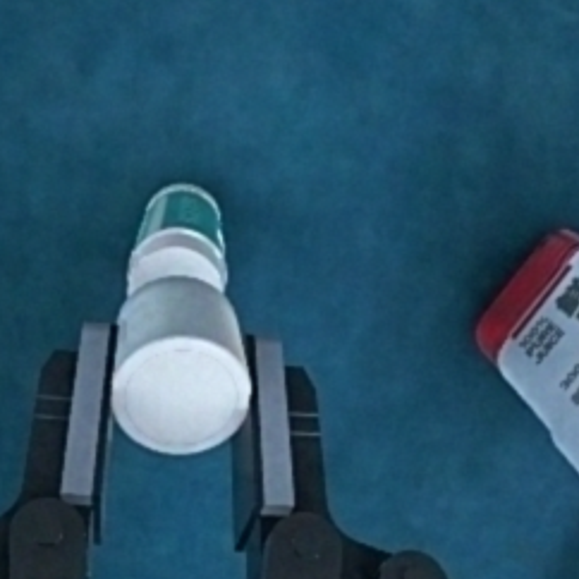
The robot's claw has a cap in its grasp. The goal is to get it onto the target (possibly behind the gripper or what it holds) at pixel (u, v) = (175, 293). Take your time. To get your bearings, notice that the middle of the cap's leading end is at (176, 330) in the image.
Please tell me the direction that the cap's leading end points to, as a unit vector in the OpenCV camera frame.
[-0.04, -0.53, 0.84]

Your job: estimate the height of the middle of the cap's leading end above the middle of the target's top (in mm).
17.7 mm

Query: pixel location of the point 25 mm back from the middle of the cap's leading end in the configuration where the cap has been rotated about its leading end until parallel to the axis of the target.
(172, 379)

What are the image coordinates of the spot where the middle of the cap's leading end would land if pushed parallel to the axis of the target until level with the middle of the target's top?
(179, 304)

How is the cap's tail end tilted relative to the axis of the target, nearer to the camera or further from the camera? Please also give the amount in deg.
Further, 8°

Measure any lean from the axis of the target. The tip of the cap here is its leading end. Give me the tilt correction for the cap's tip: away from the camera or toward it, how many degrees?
Away from the camera, 8°

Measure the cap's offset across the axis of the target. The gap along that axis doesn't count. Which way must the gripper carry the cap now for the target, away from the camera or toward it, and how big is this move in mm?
Toward the camera, 2.4 mm.

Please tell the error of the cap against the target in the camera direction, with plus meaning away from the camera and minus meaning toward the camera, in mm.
+2.4 mm
